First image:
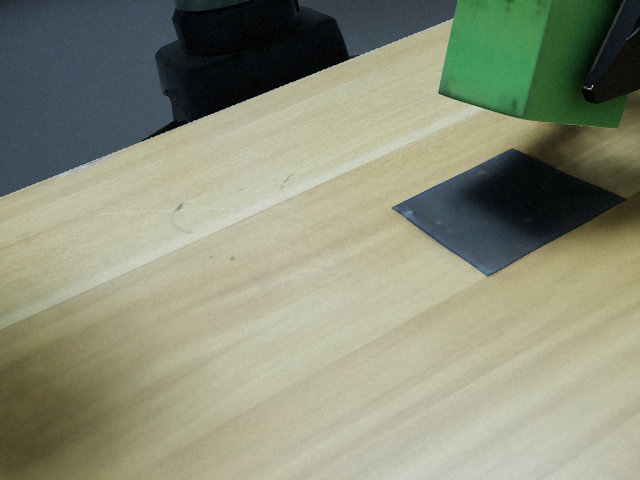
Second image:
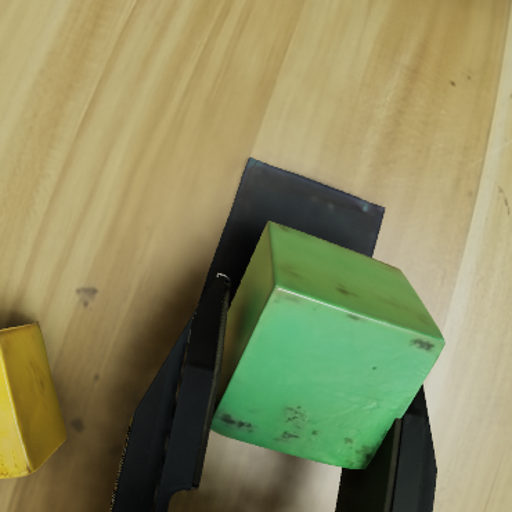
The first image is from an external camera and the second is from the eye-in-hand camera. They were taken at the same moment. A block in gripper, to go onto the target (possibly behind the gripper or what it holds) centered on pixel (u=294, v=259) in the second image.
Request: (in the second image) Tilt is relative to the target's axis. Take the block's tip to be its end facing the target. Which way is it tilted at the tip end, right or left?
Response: right

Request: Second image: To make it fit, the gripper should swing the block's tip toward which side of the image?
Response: Left

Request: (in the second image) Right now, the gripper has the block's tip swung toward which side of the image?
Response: Right

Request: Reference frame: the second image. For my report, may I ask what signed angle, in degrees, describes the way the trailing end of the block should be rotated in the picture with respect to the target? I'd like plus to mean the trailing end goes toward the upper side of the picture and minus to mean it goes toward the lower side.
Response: +25°

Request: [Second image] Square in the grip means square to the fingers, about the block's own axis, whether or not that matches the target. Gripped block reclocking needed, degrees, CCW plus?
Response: +3°

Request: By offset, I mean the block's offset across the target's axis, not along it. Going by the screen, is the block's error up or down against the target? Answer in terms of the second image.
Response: The error is down on the screen.

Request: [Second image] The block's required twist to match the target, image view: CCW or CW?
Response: CCW

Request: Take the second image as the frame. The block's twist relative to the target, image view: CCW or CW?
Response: CW
